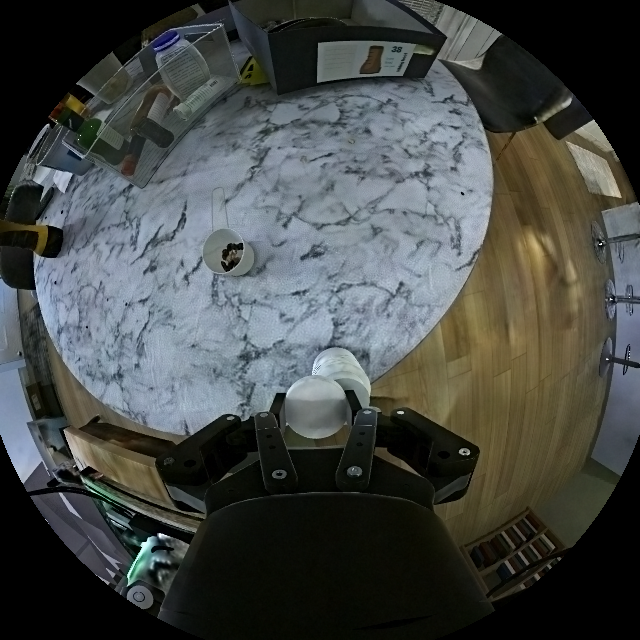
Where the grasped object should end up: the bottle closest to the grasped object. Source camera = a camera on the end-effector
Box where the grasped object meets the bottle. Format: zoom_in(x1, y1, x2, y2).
zoom_in(220, 280, 420, 480)
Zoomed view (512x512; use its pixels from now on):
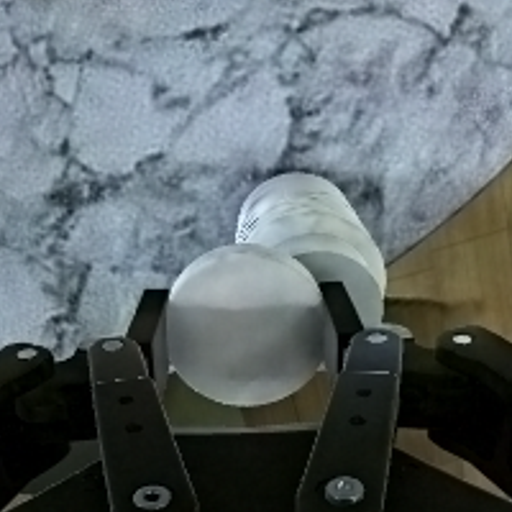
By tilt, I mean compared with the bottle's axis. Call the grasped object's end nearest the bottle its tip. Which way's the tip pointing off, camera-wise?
Away from the camera.
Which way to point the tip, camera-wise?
Toward the camera.
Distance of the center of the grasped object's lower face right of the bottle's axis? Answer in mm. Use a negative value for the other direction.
-21.2
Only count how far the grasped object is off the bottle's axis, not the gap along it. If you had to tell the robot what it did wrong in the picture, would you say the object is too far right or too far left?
I'd say it's too far left.
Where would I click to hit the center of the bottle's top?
(317, 314)
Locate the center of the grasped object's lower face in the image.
(245, 318)
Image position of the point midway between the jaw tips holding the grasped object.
(245, 315)
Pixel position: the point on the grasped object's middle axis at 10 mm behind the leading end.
(245, 331)
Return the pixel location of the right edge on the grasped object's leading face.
(325, 309)
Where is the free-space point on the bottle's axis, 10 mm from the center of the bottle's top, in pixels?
(320, 328)
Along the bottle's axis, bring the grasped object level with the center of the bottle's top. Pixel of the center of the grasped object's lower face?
(245, 315)
